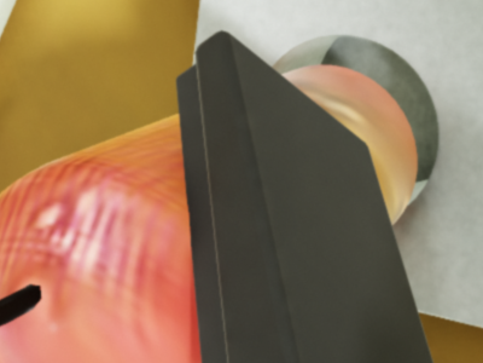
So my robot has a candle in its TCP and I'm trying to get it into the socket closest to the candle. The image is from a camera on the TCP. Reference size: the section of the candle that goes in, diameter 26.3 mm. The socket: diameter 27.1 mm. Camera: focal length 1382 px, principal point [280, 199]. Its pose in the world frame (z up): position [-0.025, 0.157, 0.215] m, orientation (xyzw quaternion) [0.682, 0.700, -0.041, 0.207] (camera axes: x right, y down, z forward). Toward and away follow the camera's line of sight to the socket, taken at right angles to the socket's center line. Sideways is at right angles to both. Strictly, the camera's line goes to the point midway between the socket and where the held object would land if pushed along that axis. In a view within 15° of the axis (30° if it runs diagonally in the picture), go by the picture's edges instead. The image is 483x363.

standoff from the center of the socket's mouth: 0.4 mm
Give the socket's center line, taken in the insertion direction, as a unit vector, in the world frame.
[0.00, 0.00, -1.00]
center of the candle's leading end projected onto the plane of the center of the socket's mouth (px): [329, 156]
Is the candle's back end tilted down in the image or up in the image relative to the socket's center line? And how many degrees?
up, 1°
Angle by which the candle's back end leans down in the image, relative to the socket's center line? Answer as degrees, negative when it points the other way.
-1
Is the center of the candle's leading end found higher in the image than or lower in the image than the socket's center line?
lower
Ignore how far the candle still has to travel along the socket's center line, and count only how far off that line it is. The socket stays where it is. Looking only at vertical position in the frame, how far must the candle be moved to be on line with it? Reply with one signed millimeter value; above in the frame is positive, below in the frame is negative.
+1.9 mm
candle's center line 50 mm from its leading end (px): [175, 243]
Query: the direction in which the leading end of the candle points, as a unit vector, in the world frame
[0.02, 0.01, -1.00]
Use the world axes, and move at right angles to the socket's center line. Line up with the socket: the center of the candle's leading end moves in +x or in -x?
-x
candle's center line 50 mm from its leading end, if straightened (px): [181, 250]
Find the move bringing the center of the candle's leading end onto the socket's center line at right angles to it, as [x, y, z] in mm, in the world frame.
[-3.6, 2.0, 0.0]
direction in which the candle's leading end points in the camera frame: [0.36, -0.21, 0.91]
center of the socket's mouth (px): [343, 131]
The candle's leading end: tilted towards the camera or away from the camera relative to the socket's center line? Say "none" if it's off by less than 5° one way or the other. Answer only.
none
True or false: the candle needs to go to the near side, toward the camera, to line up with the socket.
True
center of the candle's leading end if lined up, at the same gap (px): [342, 132]
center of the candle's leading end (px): [328, 157]
